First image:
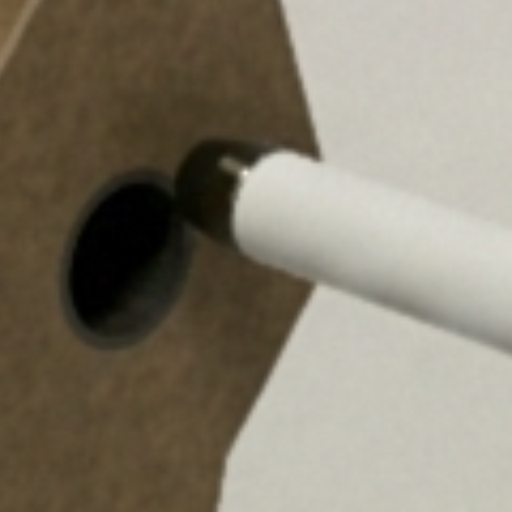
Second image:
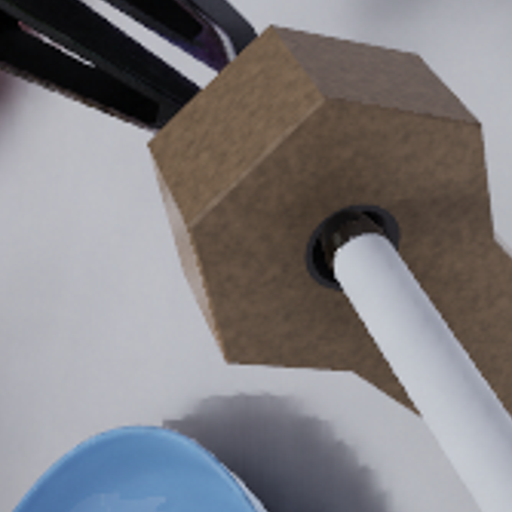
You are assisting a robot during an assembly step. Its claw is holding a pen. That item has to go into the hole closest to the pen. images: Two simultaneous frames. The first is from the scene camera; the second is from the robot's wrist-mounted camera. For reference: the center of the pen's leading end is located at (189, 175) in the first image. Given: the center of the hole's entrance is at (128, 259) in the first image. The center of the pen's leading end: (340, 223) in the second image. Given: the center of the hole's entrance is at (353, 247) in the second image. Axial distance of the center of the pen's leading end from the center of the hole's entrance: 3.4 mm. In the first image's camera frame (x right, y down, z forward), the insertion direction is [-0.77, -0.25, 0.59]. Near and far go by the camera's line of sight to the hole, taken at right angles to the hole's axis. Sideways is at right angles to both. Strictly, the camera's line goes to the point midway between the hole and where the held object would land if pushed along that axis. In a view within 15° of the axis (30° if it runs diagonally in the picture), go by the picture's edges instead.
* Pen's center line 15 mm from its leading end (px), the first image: (329, 226)
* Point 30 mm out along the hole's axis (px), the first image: (416, 363)
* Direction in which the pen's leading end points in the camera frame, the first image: [-0.76, -0.27, 0.60]
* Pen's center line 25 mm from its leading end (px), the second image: (409, 331)
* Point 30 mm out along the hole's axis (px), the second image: (437, 372)
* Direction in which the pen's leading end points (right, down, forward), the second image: [-0.43, -0.49, 0.75]
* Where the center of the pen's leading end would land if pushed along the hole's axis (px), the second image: (331, 211)
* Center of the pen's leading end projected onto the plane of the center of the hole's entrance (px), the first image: (158, 165)
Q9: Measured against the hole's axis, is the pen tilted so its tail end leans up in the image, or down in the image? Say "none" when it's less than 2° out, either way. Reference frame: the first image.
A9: none
